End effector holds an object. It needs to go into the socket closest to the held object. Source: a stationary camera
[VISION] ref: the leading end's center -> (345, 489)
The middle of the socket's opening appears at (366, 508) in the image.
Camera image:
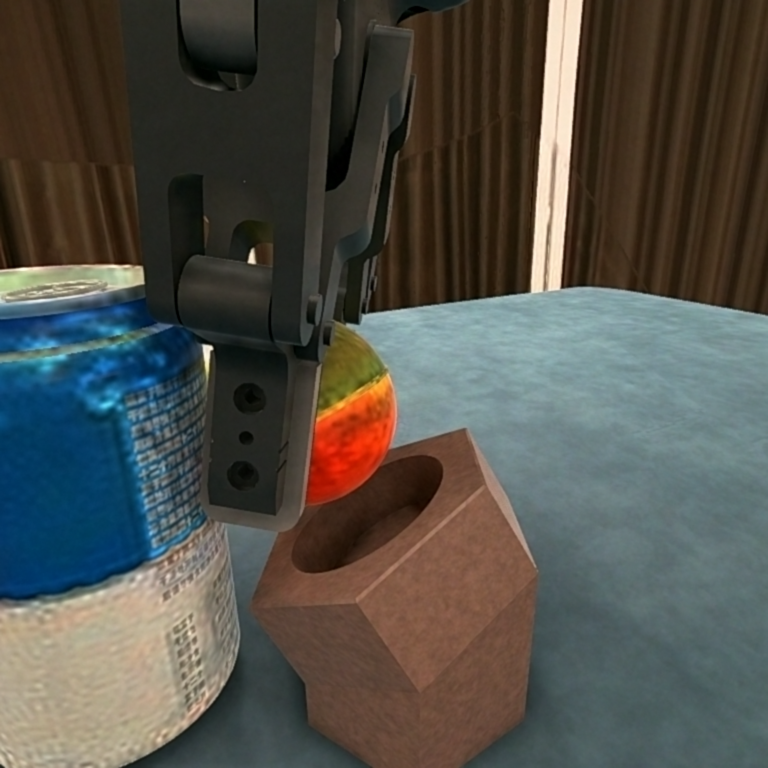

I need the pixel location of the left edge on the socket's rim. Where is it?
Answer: (291, 560)

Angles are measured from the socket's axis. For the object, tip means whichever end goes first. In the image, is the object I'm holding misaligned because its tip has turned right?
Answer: No

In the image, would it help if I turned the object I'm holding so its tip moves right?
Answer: Yes

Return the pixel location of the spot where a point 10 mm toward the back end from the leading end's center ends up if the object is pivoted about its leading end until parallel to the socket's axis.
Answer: (326, 460)

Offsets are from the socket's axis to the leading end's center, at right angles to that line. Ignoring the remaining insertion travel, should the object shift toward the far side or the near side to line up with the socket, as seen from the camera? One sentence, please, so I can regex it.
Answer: It should shift toward the near side.

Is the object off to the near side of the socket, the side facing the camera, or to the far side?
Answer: far

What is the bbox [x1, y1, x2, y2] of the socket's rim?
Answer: [291, 455, 443, 573]

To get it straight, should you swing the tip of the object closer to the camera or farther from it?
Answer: farther

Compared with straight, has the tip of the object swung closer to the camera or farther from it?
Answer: closer

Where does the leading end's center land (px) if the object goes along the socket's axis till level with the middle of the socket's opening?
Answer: (356, 505)

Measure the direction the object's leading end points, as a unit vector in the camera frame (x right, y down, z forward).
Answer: [0.44, 0.88, 0.15]

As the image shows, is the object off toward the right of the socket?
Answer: No

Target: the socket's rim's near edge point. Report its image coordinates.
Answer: (389, 541)

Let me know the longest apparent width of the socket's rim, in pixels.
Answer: 180

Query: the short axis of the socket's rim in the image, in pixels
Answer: 69

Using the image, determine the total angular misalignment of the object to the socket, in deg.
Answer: 6
